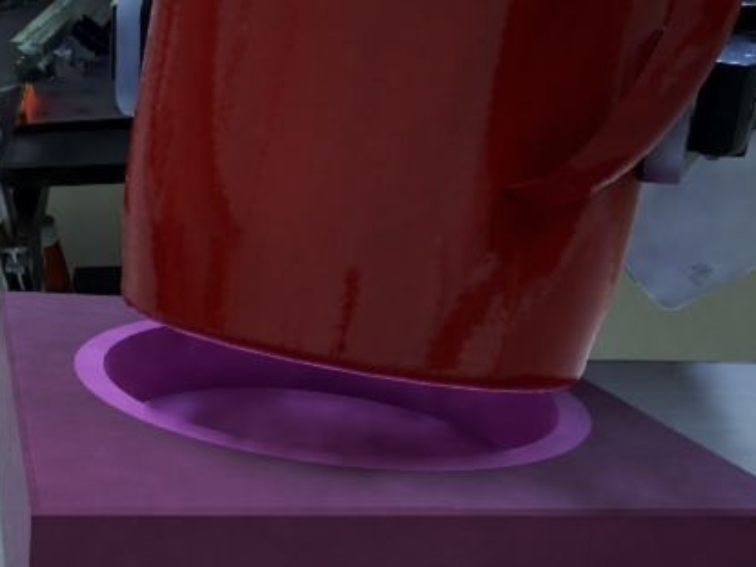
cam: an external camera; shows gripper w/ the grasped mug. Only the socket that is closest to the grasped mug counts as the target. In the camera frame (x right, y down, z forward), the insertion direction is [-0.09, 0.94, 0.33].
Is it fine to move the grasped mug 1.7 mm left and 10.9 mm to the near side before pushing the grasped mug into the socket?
Not yet. That move goes the wrong way. Tilt the grasped mug's rear end 3° left and 7° to the near side, pivoting on its leading end. Shift the grasped mug 1.7 mm left and 10.9 mm to the far side. Then push it straight in.
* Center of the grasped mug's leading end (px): [341, 343]
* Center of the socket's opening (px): [326, 375]
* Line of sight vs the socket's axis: 75°
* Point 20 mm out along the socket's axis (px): [341, 267]
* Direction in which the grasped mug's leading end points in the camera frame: [-0.17, 0.96, 0.22]
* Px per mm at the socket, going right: 5.5
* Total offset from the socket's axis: 11.1 mm
